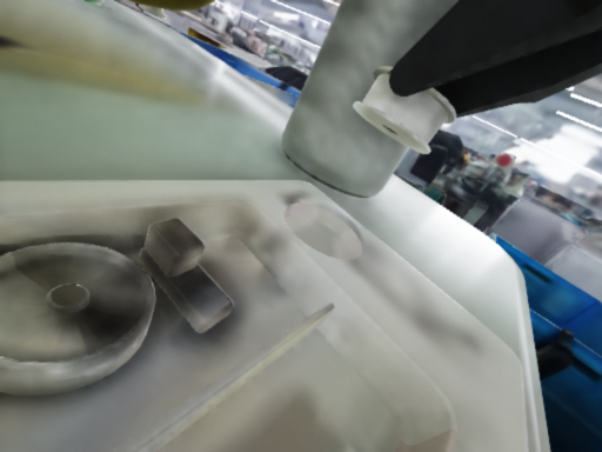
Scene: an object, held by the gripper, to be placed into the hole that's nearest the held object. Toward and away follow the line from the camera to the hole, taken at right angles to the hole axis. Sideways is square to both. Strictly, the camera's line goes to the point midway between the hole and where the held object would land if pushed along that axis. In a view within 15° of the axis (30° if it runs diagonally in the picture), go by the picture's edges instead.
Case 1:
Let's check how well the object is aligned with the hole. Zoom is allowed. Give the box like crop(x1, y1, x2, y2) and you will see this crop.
crop(170, 0, 470, 300)
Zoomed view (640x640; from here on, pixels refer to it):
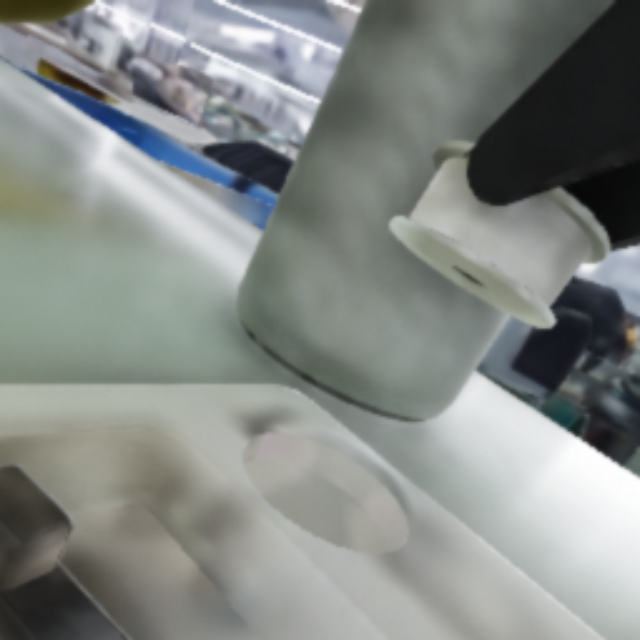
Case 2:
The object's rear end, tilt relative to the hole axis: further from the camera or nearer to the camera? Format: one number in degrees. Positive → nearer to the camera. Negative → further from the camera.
-9
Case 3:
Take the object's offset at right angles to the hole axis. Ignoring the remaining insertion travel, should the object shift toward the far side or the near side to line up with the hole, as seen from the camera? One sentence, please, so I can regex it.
It should shift toward the near side.
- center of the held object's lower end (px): x=467, y=278
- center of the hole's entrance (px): x=327, y=487
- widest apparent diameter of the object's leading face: 192 px
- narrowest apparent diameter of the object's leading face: 26 px
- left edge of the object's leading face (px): x=388, y=227
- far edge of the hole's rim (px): x=347, y=456
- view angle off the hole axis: 63°
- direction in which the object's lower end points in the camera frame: [-0.52, 0.79, 0.33]
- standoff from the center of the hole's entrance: 33.0 mm
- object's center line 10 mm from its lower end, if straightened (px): x=513, y=203
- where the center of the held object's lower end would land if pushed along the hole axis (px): x=349, y=469
